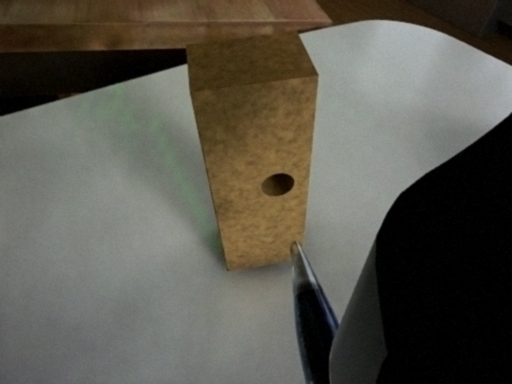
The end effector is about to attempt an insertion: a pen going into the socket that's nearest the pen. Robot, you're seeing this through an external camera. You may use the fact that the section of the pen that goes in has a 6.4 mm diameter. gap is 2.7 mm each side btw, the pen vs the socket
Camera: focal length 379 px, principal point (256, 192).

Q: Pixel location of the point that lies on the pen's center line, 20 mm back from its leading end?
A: (310, 301)
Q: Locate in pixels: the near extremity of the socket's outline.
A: (274, 174)
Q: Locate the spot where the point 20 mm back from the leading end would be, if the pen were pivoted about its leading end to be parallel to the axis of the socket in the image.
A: (311, 305)
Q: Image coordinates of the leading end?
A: (294, 242)
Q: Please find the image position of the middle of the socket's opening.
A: (277, 185)
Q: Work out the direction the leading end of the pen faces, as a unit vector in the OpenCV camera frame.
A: [-0.13, -0.67, 0.73]
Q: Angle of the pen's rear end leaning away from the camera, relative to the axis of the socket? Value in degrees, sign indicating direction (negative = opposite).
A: -7
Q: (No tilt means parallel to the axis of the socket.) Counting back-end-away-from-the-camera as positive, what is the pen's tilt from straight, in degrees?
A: -7 degrees
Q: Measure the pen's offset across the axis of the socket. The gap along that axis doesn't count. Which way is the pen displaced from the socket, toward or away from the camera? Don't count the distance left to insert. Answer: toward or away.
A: toward
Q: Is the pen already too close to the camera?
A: Yes
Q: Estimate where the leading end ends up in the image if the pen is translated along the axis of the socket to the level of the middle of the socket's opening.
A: (277, 180)
